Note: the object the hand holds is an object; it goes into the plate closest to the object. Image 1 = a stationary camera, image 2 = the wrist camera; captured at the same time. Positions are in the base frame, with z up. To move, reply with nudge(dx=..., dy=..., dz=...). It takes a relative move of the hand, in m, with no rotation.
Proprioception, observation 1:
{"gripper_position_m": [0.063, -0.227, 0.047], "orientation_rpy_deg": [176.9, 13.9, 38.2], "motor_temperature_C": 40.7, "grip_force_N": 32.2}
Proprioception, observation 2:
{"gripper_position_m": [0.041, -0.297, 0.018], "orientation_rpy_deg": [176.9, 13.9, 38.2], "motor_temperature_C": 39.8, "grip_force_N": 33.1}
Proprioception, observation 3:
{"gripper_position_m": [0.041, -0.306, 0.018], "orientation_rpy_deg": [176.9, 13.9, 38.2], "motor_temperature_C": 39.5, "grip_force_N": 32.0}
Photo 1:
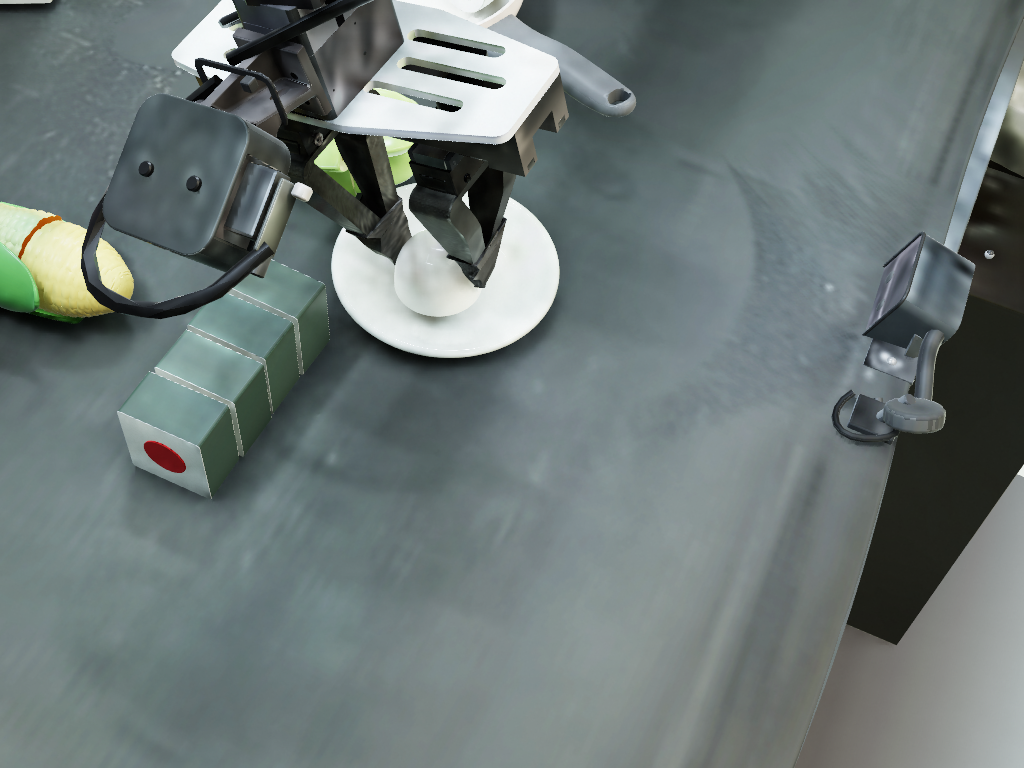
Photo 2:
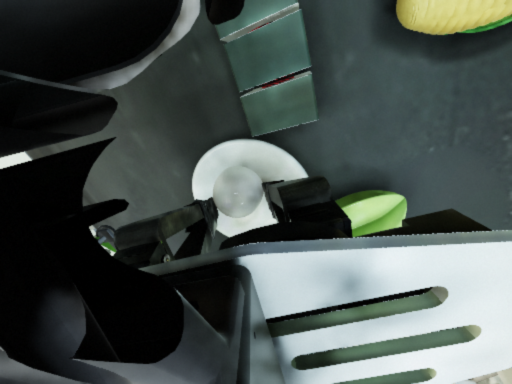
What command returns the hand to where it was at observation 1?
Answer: nudge(dx=0.022, dy=0.079, dz=0.029)

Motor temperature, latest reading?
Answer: 39.5 C

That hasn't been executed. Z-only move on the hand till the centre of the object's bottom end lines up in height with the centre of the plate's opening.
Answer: nudge(dx=0.000, dy=0.000, dz=-0.001)

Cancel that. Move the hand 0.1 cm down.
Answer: nudge(dx=0.000, dy=0.000, dz=-0.001)
